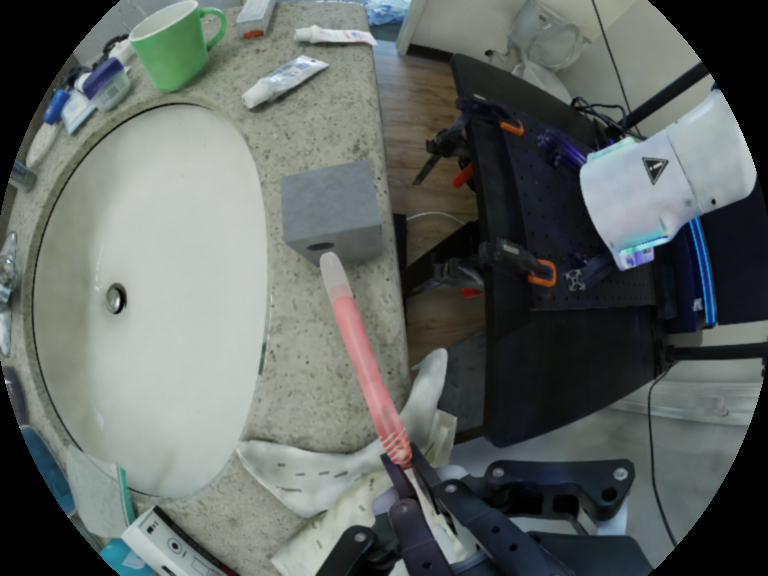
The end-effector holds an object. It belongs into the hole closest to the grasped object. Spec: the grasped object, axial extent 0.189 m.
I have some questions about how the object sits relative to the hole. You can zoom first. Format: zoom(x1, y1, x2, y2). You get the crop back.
zoom(260, 210, 380, 330)
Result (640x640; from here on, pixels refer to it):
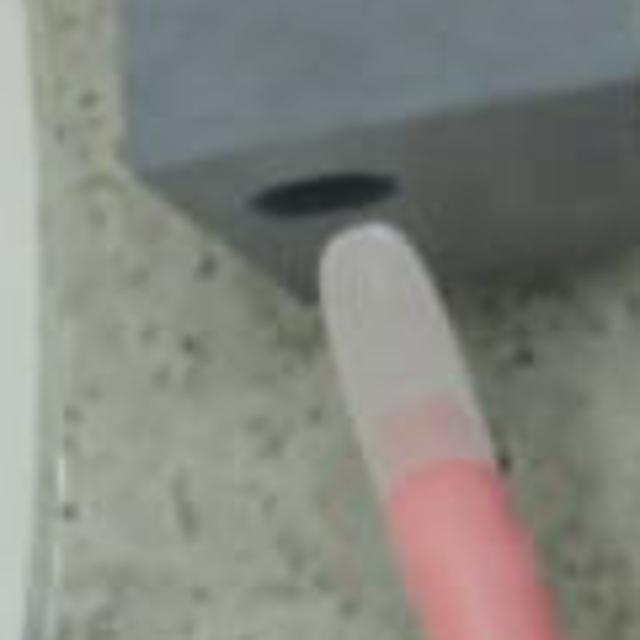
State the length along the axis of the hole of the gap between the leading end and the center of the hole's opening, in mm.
4.2 mm
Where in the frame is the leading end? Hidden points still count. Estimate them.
(357, 235)
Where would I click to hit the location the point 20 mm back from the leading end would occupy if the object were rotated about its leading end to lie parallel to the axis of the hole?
(384, 431)
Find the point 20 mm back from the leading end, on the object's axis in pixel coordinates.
(415, 413)
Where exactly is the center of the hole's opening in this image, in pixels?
(323, 196)
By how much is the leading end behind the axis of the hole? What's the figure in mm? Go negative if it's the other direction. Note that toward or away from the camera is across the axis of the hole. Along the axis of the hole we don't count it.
1.2
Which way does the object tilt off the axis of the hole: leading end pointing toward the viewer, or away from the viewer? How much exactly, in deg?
away, 12 deg
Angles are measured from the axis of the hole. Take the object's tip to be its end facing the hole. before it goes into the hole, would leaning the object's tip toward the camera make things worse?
no
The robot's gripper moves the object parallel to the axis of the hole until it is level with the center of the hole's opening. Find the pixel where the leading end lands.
(352, 195)
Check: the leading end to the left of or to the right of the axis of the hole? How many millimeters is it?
right, 2.9 mm
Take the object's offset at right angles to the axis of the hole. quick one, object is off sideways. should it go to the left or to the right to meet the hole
to the left
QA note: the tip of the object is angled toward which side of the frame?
Left
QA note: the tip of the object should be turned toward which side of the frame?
Right
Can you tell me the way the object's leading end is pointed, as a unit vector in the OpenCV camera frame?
[-0.35, -0.90, 0.27]
